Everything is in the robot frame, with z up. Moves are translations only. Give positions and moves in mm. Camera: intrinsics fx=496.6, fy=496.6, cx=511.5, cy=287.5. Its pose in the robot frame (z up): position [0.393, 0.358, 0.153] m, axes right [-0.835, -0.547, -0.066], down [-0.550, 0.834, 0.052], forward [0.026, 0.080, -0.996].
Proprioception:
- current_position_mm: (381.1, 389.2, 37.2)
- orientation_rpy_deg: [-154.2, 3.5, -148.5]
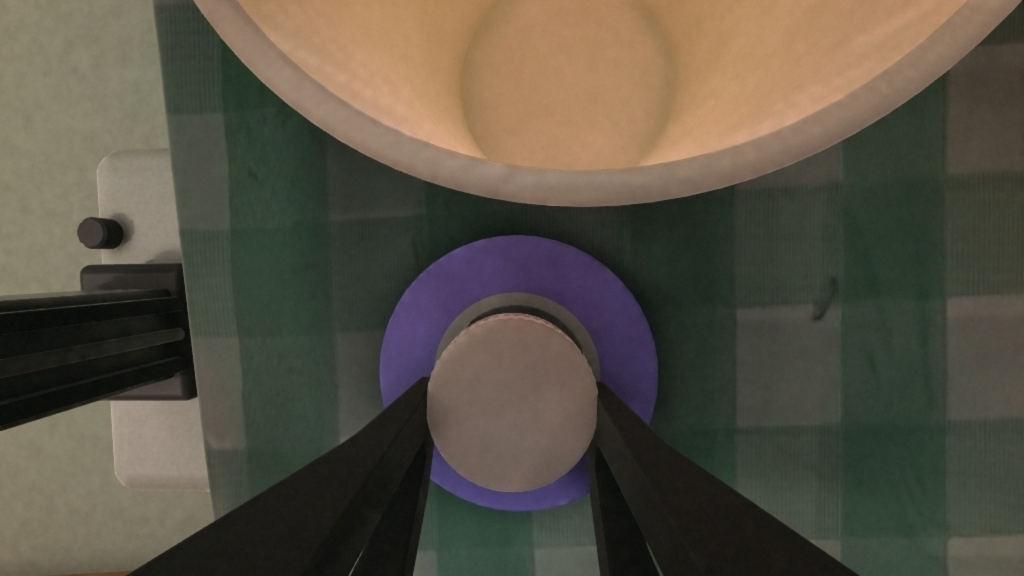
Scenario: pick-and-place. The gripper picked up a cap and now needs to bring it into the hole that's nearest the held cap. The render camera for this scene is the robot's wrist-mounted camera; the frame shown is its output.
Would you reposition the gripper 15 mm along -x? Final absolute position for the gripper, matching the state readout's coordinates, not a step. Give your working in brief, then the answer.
Now at (381.1, 389.2, 37.2)
Move by (-15.0, 0.0, 0.0)
x: 381.1 - 15.0 = 366.1
y: 389.2 + 0.0 = 389.2
z: 37.2 + 0.0 = 37.2
=> (366.1, 389.2, 37.2)
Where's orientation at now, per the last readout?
[-154.2, 3.5, -148.5]
